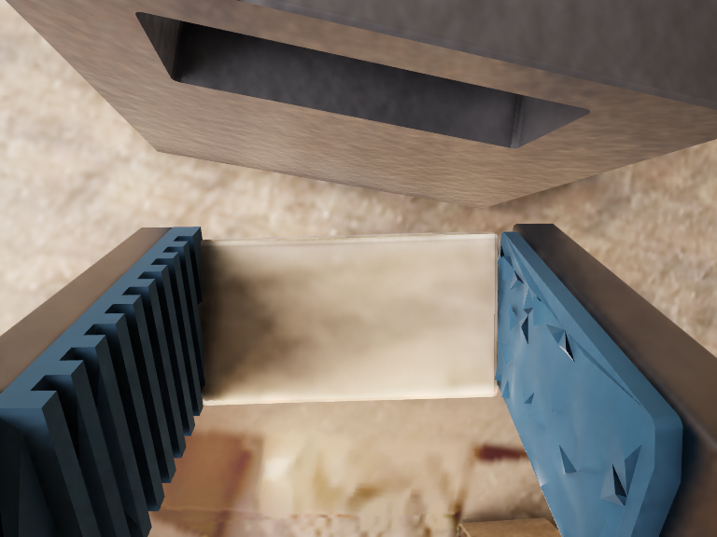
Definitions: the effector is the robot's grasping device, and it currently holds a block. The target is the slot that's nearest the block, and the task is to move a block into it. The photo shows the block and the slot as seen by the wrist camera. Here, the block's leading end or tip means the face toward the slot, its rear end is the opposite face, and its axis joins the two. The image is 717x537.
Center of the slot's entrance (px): [365, 94]
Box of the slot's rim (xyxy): [133, 10, 594, 149]
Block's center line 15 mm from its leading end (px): [350, 328]
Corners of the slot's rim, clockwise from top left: [133, 10], [594, 110], [516, 149], [172, 80]
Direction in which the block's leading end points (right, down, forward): [-0.03, -1.00, -0.08]
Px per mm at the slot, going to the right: 8.7
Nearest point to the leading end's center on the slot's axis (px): [347, 217]
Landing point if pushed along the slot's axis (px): [360, 144]
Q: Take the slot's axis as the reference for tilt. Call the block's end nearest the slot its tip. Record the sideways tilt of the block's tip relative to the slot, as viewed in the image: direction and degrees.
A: Left, 10°
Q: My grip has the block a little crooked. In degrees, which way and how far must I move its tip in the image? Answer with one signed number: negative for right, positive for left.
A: -10°
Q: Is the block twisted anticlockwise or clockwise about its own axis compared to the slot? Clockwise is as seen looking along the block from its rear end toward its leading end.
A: Anticlockwise
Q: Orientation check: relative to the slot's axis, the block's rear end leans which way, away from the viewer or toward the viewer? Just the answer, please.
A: Away
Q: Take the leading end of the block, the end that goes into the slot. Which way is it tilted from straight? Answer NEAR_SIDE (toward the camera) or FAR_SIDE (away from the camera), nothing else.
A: NEAR_SIDE
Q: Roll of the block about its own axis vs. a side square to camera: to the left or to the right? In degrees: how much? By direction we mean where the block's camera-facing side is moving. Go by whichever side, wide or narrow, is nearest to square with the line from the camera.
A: 2° left
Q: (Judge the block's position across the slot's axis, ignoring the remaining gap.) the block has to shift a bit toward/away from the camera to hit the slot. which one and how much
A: toward, 21.5 mm
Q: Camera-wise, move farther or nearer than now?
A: Nearer
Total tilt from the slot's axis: 12°
